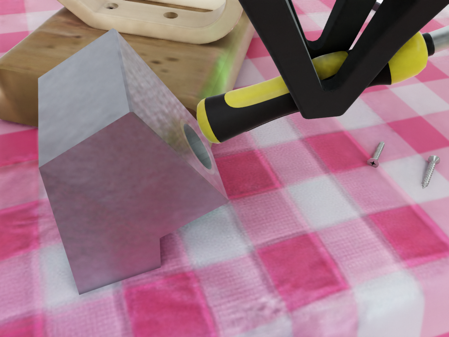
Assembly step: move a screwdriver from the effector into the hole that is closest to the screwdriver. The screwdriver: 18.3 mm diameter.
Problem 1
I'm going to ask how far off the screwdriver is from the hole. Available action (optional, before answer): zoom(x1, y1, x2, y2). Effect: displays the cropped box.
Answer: zoom(130, 10, 330, 210)
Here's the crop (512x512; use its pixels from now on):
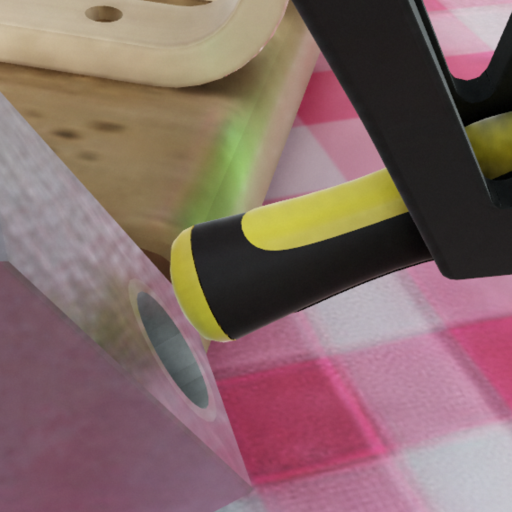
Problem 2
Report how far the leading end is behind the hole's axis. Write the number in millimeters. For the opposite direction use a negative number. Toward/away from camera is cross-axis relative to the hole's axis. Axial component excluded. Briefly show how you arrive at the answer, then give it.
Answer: Leading end at (184, 293), hole at (173, 349)
Gap along the axis ≈ 4.4 mm
Pushed straight in, it lands at (160, 307)
Its miss has a component of 10.1 px away from the viewer
Scale that way ≈ 1.52 px/mm
Offset = 10.1 / 1.52 = 6.6 mm
So: +6.6
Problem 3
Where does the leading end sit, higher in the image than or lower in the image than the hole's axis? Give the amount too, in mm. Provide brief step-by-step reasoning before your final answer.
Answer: Leading end at (184, 293), hole at (173, 349)
Gap along the axis ≈ 4.4 mm
Pushed straight in, it lands at (160, 307)
Its miss has a component of 43.3 px toward the top of the picture
Scale that way ≈ 6.67 px/mm
Offset = 43.3 / 6.67 = 6.5 mm
So: 6.5 mm higher
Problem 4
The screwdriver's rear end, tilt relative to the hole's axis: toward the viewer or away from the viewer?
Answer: Toward
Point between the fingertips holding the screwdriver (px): (478, 223)
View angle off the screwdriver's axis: 74°
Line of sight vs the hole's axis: 77°
